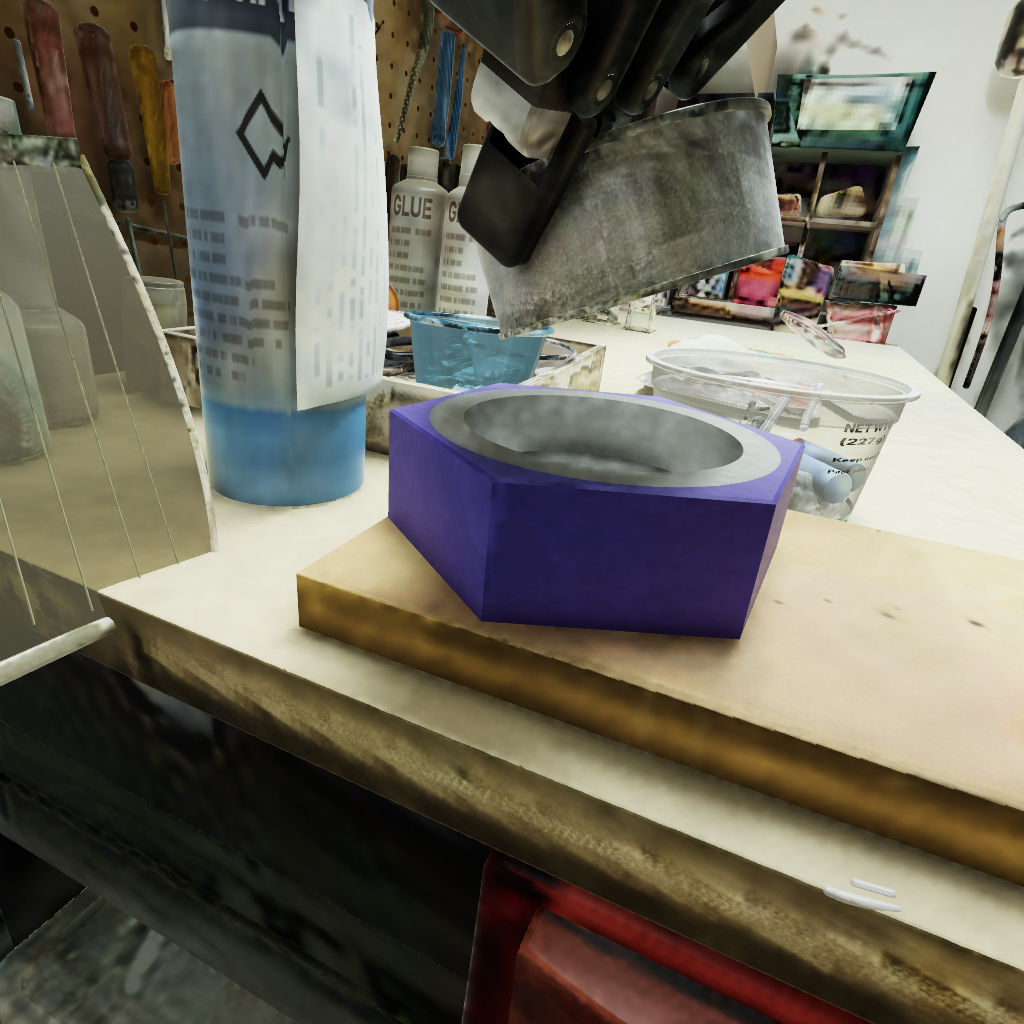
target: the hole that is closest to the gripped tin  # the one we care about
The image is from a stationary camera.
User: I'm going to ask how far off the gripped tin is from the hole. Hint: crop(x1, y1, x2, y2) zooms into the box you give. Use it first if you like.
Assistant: crop(360, 140, 880, 660)
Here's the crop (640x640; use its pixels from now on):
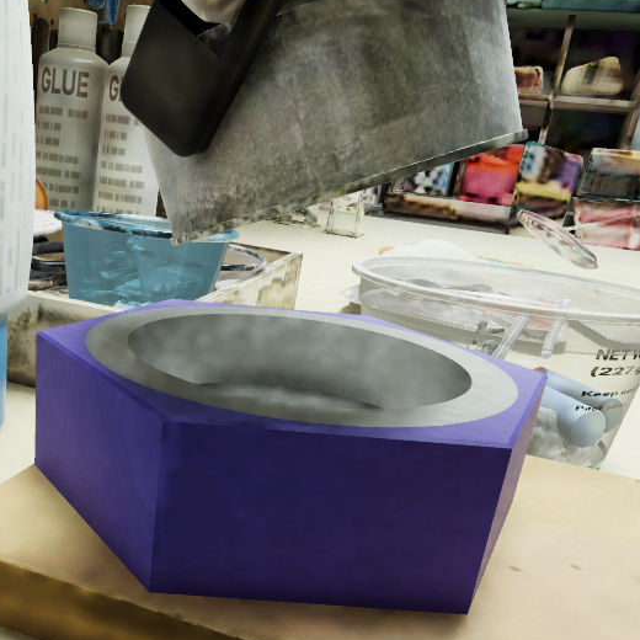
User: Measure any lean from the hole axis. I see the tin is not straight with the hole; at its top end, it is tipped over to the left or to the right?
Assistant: It is tipped to the left.
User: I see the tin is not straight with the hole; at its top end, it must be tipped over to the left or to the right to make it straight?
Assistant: It must be tipped to the right.
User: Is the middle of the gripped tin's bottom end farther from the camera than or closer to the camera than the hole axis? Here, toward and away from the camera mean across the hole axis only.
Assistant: Farther
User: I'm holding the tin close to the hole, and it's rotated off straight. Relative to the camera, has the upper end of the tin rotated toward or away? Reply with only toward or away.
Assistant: away
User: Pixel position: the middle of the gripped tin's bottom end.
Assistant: [339, 196]
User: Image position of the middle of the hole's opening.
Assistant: [296, 352]
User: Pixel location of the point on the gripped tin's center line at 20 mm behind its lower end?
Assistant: [320, 109]
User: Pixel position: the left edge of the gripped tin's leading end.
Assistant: [174, 245]
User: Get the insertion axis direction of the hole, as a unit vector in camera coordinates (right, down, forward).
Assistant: [-0.09, 0.92, 0.38]
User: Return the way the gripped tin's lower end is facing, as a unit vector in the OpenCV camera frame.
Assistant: [0.28, 0.92, 0.27]
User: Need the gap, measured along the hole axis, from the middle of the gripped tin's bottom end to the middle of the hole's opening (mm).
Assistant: 37.9
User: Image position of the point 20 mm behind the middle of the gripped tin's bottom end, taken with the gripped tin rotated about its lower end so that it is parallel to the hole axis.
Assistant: [353, 105]
